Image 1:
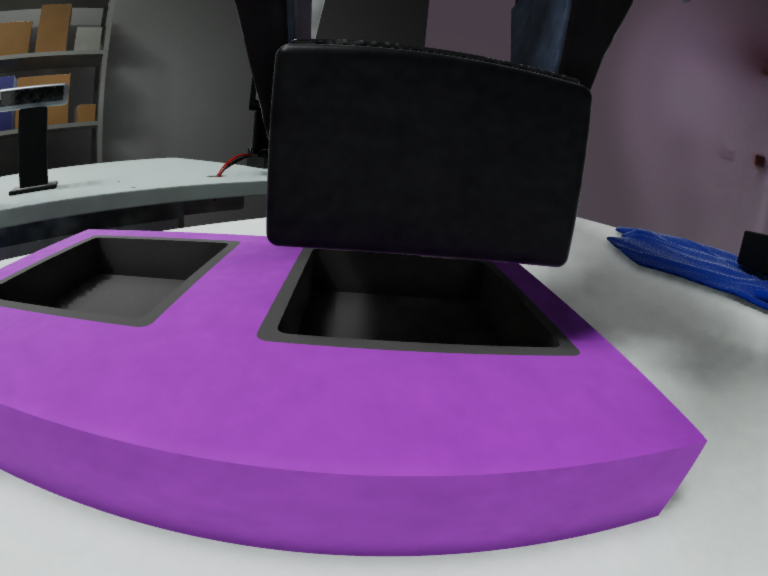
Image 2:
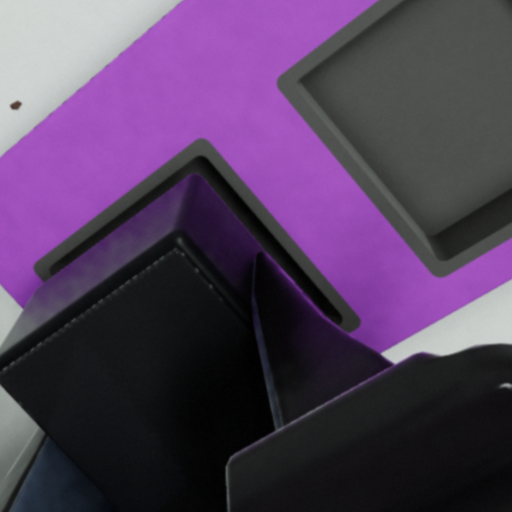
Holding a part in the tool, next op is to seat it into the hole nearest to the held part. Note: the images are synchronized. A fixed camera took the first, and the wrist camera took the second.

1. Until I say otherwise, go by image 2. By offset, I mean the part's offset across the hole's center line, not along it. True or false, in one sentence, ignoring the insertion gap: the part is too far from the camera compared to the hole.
False, it is not too far from the camera.
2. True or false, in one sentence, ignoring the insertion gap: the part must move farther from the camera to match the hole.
True, it must move farther from the camera.
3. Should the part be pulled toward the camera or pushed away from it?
pushed
